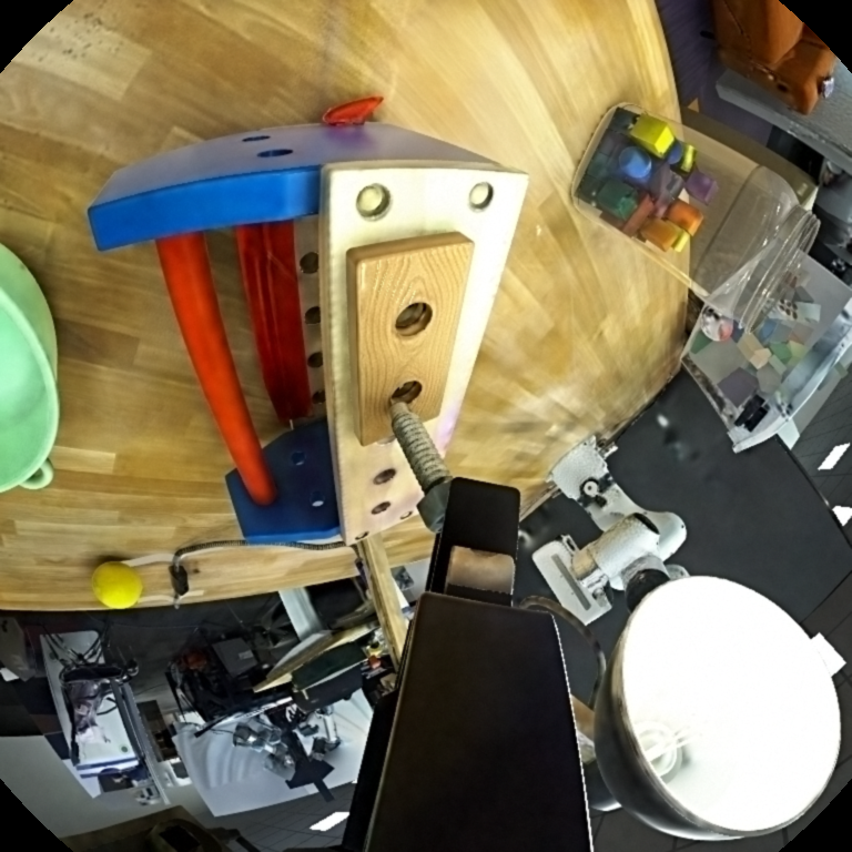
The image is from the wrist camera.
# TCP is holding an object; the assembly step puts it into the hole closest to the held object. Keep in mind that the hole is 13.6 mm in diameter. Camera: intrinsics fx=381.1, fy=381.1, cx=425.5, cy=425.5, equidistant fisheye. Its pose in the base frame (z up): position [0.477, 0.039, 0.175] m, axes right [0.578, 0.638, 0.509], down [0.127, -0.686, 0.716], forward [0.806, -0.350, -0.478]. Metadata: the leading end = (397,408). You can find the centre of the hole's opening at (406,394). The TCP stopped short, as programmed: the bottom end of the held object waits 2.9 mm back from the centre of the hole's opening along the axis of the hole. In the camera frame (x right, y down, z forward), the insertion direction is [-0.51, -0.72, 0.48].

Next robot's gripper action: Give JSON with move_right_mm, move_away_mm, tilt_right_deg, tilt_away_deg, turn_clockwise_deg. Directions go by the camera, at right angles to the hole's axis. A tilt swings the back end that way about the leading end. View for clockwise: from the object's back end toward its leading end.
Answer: {"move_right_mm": 6.0, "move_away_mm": -0.2, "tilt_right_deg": 5, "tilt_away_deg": 6, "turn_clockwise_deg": 0}
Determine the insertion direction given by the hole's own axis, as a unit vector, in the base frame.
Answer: [0.00, 0.00, -1.00]
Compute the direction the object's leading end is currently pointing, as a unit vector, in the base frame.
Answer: [0.12, 0.04, -0.99]
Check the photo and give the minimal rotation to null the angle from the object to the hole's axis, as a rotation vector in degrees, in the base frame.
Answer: [-2, 7, 0]
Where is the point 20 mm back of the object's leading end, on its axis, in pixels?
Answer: (417,446)
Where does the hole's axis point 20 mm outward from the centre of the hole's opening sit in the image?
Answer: (432,430)
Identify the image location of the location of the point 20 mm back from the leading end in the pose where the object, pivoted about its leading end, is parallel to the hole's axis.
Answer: (423,446)
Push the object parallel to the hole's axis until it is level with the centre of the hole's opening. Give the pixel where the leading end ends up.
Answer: (394,403)
